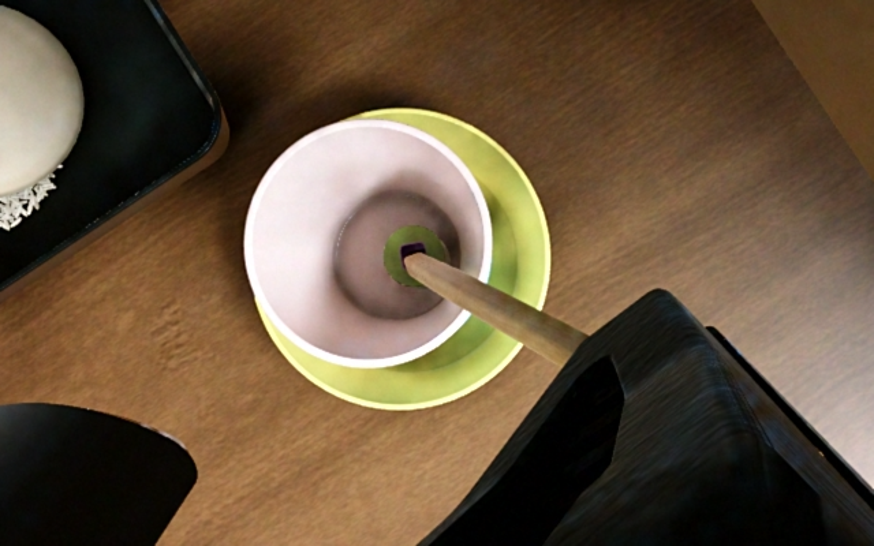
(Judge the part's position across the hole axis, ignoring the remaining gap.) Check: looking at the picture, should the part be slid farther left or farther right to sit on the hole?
Farther left
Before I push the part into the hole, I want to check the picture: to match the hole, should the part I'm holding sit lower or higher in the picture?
higher
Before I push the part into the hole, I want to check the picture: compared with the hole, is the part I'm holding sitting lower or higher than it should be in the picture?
lower
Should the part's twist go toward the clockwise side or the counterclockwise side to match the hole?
clockwise
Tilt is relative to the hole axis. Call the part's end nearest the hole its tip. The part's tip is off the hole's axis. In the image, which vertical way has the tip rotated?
Up
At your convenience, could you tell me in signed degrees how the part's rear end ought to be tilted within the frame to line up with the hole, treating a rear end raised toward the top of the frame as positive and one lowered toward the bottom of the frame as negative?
+7°
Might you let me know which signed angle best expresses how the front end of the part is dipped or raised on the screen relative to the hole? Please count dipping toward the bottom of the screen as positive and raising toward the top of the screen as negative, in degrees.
-7°
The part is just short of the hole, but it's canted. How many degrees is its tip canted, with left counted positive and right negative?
+14°
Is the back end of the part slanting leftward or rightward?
It slants rightward.
